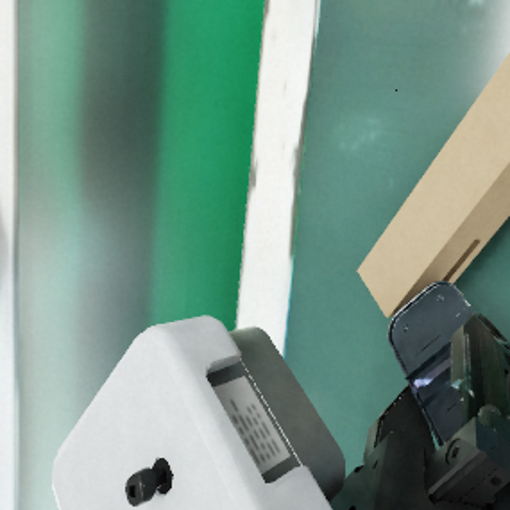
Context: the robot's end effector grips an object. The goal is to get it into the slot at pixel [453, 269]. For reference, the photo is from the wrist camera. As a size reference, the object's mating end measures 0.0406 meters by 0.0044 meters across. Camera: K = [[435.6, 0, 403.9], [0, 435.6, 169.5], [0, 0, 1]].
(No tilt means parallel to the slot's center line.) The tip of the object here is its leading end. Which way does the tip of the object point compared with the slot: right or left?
Right
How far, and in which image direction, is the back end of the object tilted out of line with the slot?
3.0° to the left
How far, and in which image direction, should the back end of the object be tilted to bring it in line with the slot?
3.0° to the right
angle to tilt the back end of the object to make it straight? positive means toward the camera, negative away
-9.8°
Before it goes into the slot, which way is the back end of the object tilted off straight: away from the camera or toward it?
The back end is tilted 9.8° toward the camera.
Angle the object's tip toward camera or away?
toward
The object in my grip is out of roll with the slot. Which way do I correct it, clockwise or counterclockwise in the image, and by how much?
Counterclockwise, by 23.6°.
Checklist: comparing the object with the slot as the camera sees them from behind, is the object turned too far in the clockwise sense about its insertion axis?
Yes
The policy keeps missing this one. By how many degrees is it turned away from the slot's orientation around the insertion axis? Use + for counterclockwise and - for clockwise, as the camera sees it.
-23.6°
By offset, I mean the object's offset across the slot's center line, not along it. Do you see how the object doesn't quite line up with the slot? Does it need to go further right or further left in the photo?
It needs to go further right.
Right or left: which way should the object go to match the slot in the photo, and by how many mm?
Right, 24.0 mm
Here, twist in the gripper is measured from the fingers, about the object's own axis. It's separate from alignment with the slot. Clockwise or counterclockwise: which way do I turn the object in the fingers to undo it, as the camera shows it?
counterclockwise
